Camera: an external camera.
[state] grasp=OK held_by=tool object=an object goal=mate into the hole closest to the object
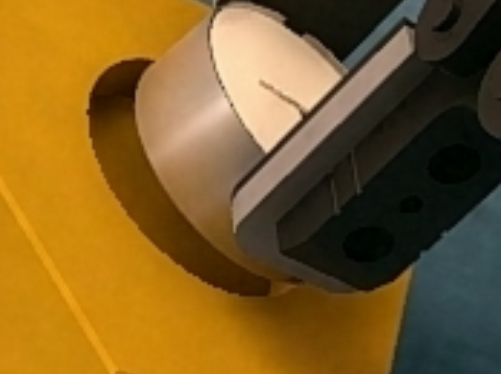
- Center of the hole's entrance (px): (204, 173)
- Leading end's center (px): (234, 170)
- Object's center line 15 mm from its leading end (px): (309, 109)
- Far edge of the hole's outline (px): (259, 126)
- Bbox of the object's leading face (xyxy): [132, 62, 329, 285]
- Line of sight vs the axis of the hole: 57°
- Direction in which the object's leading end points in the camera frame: [-0.73, 0.60, 0.33]
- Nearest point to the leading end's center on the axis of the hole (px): (218, 161)
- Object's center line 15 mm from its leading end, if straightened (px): (305, 109)
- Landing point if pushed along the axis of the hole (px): (220, 183)
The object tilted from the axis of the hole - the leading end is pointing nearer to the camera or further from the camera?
Nearer
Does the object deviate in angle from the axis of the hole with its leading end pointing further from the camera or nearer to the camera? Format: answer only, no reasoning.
Nearer
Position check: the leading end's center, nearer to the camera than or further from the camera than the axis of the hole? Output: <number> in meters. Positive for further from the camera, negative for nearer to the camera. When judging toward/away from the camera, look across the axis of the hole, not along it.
+0.002
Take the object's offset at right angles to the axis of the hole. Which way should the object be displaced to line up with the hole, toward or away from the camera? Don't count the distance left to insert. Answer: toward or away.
toward
